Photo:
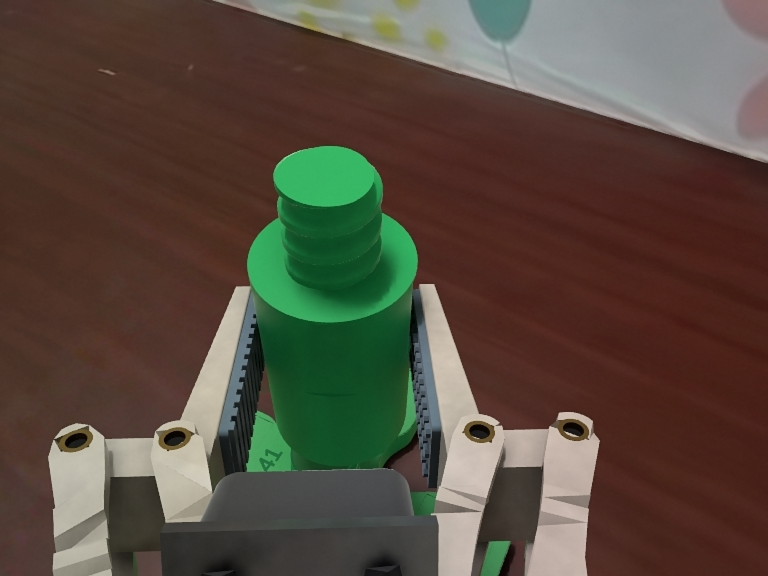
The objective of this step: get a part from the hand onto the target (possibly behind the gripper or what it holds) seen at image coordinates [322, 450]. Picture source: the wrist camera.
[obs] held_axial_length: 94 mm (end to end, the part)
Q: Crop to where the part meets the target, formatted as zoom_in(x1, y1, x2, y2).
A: zoom_in(140, 210, 460, 530)
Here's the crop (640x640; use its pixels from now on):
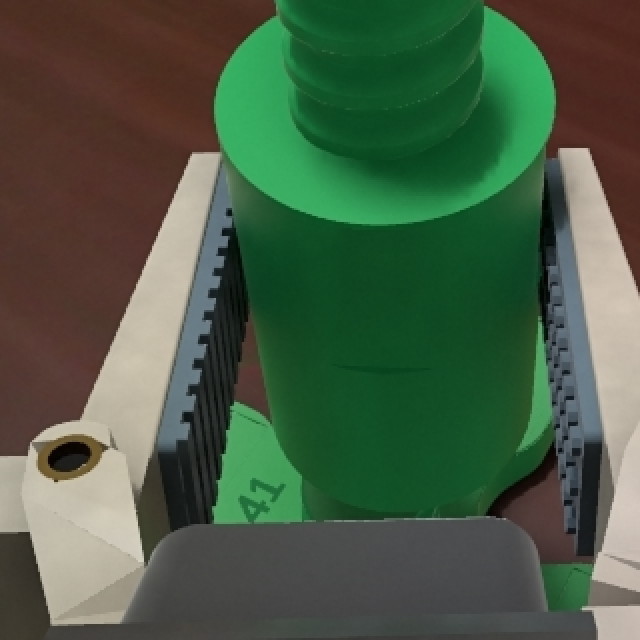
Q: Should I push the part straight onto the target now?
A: No. Move the part 7.9 mm left and 3.9 mm to the near side. Then slide it straight on.
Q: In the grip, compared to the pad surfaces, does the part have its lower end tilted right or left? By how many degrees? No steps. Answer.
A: 0°
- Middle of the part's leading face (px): [401, 392]
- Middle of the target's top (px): [364, 481]
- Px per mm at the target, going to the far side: 5.3
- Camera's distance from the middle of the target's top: 23.3 cm
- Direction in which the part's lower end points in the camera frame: [-0.02, 0.68, 0.73]
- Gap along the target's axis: 19.2 mm
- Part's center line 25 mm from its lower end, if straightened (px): [392, 298]
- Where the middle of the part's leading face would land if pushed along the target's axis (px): [408, 454]
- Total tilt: 2°
